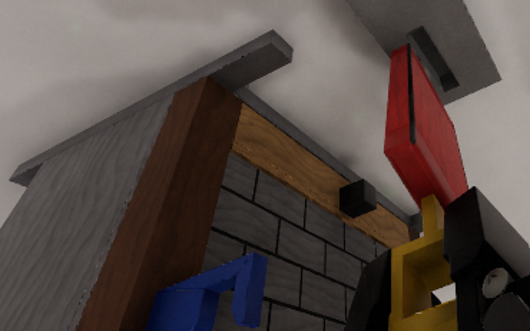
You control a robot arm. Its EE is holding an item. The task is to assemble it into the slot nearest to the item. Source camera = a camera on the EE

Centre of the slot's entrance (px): (434, 61)
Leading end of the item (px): (423, 88)
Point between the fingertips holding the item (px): (442, 255)
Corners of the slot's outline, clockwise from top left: (403, 34), (422, 25), (460, 85), (443, 92)
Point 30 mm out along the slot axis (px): (449, 114)
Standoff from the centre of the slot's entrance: 14.8 mm
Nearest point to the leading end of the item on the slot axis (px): (441, 86)
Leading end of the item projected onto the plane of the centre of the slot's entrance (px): (417, 64)

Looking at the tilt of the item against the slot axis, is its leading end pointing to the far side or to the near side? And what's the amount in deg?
Far side, 22 deg

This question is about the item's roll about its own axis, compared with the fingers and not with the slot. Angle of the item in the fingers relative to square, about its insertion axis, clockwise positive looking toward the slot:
+15°

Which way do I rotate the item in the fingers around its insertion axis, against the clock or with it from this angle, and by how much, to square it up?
Against the clock, 15°

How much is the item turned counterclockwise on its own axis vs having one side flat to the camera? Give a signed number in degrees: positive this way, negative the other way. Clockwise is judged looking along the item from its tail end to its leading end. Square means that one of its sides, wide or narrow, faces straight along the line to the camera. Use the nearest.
20

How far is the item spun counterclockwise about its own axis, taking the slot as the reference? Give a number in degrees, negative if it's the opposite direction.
-1

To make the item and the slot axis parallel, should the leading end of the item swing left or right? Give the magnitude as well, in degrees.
Left, 3 deg

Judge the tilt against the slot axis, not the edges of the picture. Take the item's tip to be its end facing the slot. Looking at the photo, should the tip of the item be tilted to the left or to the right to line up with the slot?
To the left.
